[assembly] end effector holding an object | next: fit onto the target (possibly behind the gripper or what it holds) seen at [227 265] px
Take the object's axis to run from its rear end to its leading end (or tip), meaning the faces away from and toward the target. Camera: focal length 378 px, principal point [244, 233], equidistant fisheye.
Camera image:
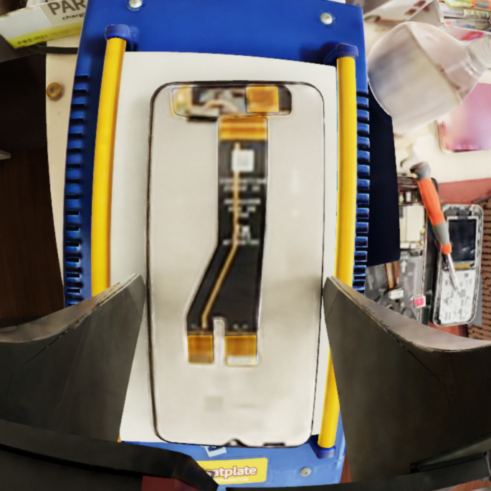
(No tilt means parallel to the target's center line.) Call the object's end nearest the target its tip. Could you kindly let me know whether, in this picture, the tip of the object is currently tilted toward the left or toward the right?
The tip is tilted toward the right.
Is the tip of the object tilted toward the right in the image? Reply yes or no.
yes
